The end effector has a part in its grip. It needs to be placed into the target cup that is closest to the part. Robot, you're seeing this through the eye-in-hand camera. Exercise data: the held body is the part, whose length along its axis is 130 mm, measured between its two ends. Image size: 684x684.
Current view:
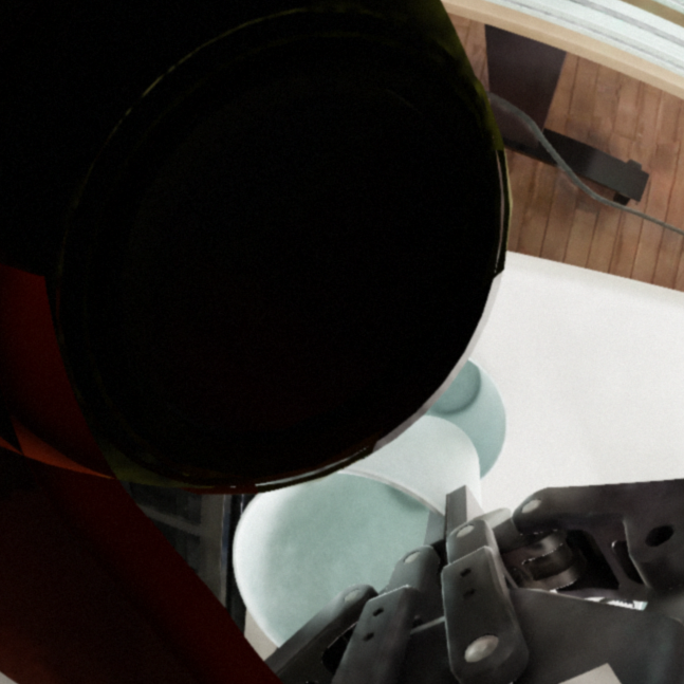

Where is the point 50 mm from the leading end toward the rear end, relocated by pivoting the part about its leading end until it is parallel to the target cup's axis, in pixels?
[415, 500]
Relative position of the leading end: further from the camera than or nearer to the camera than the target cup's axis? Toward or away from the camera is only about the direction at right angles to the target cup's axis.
further
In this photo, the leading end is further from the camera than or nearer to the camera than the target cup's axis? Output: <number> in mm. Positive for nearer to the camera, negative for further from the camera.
-18.4
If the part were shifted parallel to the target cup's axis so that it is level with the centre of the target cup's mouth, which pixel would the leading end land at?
[429, 459]
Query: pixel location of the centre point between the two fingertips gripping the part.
[464, 517]
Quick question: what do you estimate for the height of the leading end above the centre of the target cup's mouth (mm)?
8.0 mm
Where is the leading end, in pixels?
[427, 464]
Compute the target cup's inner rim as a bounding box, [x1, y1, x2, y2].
[350, 347, 504, 496]
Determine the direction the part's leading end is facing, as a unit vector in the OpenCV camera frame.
[0.18, -0.08, 0.98]
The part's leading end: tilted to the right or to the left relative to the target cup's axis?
right
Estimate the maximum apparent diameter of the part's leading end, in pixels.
102 px
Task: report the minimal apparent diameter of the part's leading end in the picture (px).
93 px
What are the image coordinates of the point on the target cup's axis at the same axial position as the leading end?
[425, 428]
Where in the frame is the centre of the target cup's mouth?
[426, 424]
